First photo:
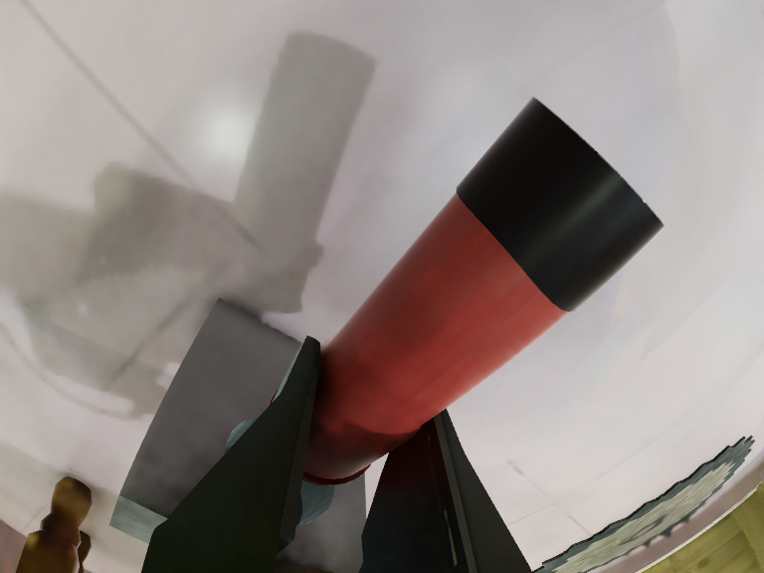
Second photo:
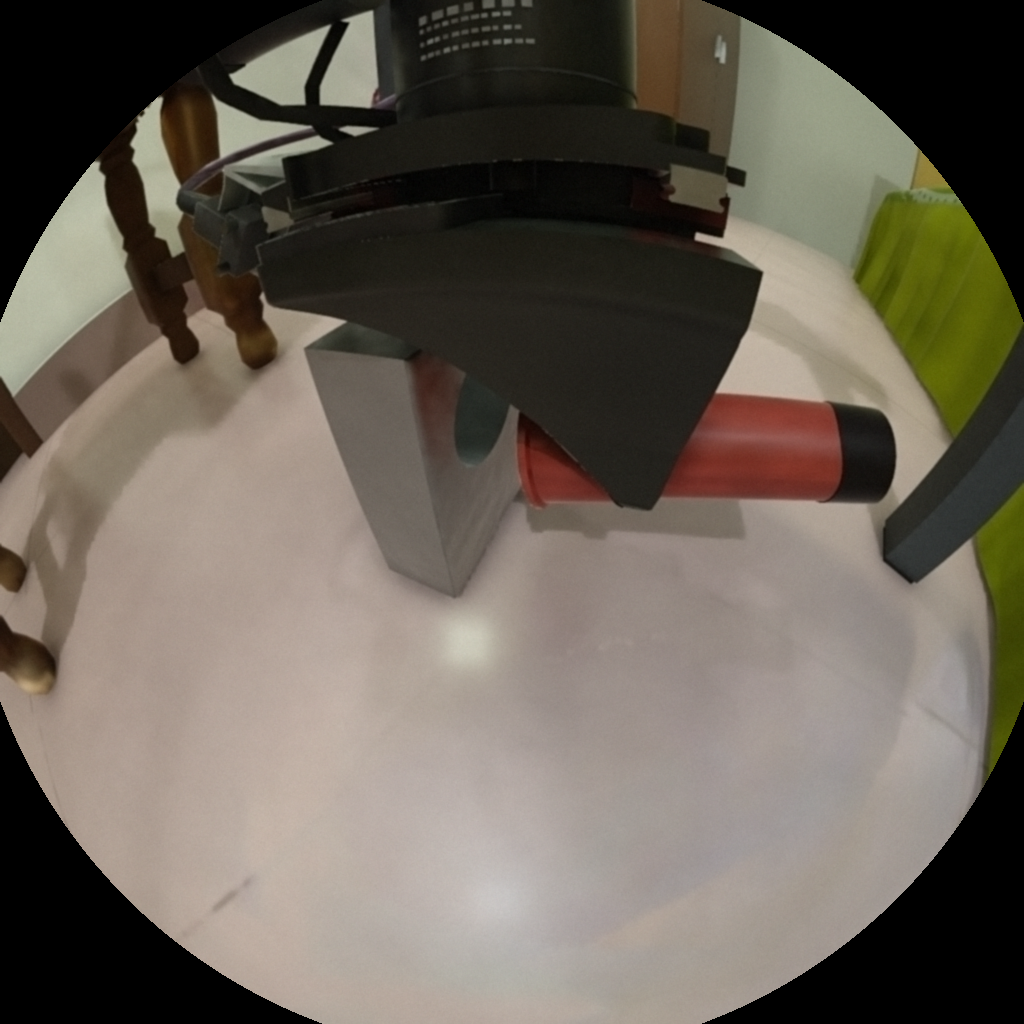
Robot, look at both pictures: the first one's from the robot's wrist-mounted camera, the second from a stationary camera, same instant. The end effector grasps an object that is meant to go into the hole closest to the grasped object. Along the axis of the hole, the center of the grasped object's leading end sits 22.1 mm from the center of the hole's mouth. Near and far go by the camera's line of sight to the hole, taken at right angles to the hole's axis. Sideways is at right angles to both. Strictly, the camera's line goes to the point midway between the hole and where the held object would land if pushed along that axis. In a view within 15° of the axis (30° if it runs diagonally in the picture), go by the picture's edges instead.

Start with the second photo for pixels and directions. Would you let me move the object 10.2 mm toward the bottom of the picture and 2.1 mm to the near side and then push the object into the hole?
No. That move goes the wrong way. Tilt the object's rear end 17° toward the bottom of the picture and 4° to the far side, pivoting on its leading end. Shift the object 10.2 mm toward the top of the picture and 2.1 mm to the near side. Then slide it straight in.
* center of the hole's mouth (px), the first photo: (282, 468)
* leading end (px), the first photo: (322, 429)
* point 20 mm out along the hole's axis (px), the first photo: (307, 445)
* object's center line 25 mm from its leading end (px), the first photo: (350, 404)
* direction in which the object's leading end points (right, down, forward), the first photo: [-0.50, 0.62, 0.60]
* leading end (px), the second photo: (537, 445)
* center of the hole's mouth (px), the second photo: (487, 403)
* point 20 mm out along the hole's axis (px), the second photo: (537, 416)
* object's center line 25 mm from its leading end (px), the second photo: (605, 444)
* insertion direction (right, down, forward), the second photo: [-0.92, -0.31, 0.25]
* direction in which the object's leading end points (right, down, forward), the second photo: [-0.93, -0.03, 0.36]
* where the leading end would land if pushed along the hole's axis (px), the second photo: (483, 430)
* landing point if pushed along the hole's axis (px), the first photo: (294, 454)
